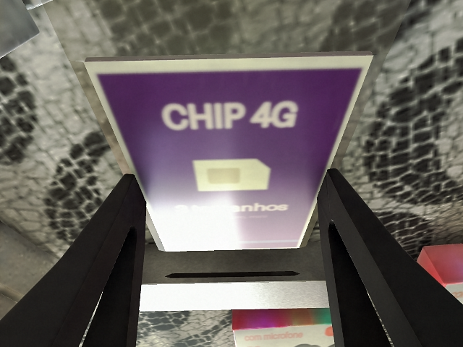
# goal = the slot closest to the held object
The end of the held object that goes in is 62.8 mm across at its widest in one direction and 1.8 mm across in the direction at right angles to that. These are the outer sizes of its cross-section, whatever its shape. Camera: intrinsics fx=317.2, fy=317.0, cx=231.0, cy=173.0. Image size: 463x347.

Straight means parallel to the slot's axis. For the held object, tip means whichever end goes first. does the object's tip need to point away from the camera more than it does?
no
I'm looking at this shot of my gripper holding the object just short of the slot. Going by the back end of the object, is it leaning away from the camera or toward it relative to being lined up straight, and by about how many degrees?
Toward the camera, 14°
